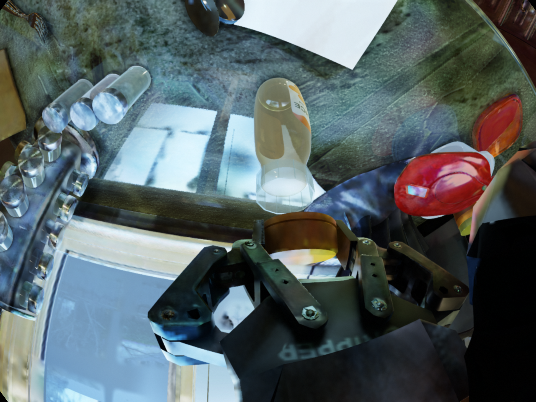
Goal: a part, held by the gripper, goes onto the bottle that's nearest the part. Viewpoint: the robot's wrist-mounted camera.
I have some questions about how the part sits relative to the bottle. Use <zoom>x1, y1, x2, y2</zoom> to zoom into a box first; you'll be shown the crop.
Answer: <zoom>230, 160, 360, 290</zoom>
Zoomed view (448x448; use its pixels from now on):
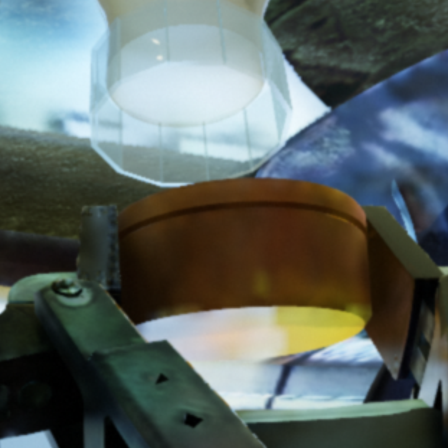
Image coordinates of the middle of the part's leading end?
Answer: (237, 228)
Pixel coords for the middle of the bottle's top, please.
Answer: (190, 130)
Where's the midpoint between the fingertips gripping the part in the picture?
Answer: (230, 240)
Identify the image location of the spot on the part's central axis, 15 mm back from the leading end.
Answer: (240, 296)
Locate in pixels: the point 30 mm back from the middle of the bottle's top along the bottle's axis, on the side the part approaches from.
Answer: (198, 242)
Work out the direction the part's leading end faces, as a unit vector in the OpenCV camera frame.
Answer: [0.00, -0.89, 0.46]
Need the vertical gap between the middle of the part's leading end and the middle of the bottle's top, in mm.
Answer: 27.9
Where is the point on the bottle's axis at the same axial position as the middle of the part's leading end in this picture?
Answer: (197, 233)
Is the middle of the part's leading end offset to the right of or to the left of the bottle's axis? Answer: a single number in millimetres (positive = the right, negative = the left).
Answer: 8.4
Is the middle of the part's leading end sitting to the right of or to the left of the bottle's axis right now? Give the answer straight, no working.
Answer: right
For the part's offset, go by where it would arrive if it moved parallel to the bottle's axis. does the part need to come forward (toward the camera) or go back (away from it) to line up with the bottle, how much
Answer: back, 0.9 mm
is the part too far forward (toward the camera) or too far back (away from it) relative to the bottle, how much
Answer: too far forward, 0.9 mm
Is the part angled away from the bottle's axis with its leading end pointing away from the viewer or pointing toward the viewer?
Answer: toward
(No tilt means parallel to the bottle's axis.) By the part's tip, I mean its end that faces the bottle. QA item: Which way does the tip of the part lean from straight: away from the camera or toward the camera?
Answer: The tip leans 9.6° toward the camera.
